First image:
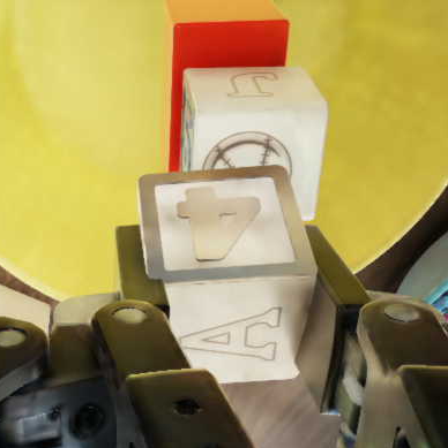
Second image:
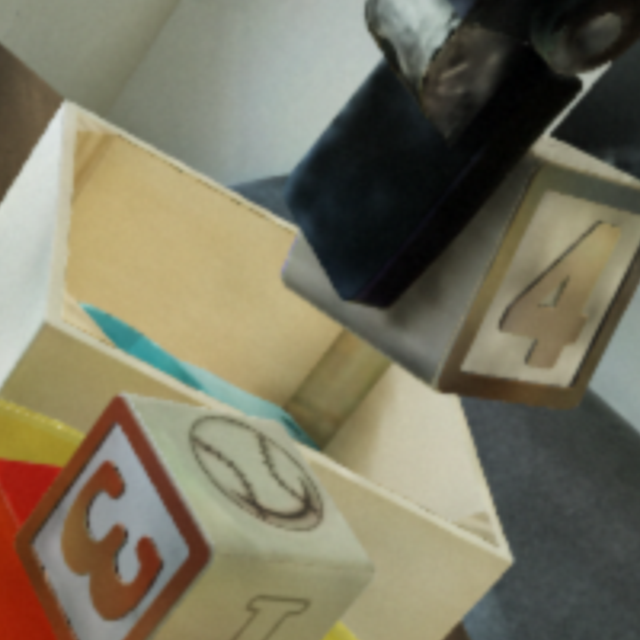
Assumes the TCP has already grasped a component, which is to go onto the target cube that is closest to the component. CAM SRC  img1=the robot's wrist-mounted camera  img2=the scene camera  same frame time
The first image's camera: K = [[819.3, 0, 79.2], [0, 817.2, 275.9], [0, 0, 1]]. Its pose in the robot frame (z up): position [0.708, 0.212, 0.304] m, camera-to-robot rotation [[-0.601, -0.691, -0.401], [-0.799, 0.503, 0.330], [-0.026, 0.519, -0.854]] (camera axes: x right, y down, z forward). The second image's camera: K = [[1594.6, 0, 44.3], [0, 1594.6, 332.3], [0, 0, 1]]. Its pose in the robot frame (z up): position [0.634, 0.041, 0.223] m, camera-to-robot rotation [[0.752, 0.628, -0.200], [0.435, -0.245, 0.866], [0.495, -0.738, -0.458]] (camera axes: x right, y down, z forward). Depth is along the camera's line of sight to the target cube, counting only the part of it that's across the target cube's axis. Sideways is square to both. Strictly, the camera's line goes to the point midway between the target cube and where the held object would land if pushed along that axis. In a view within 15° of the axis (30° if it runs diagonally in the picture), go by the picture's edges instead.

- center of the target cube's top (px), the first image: [256, 167]
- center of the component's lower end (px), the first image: [208, 224]
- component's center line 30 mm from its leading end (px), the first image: [230, 333]
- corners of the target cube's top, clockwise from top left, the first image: [193, 107], [331, 105], [315, 222], [188, 224]
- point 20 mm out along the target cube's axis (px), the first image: [271, 205]
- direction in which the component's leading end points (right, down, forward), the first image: [-0.02, -0.71, 0.70]
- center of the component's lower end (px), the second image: [422, 348]
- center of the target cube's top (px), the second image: [250, 478]
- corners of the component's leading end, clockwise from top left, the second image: [273, 284], [414, 309], [575, 413], [432, 395]
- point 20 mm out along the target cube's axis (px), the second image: [338, 368]
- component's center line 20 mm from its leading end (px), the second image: [490, 209]
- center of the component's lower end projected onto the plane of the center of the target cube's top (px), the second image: [315, 479]
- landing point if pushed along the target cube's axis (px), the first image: [197, 176]
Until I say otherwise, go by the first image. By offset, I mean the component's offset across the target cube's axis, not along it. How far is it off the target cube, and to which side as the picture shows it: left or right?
13.6 mm to the left
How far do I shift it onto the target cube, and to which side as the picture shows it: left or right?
13.6 mm to the right
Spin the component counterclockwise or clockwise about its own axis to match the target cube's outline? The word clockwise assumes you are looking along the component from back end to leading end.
clockwise
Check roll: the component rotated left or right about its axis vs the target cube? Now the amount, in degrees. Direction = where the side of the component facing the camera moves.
left, 3.3°
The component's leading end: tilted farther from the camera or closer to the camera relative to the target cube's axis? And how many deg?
closer, 14.4°
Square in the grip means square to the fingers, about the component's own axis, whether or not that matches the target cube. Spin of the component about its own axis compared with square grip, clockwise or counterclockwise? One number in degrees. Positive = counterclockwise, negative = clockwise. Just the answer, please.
+5.7
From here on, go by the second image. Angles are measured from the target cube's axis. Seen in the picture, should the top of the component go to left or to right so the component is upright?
right
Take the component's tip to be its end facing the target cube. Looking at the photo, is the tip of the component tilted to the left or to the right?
To the right.
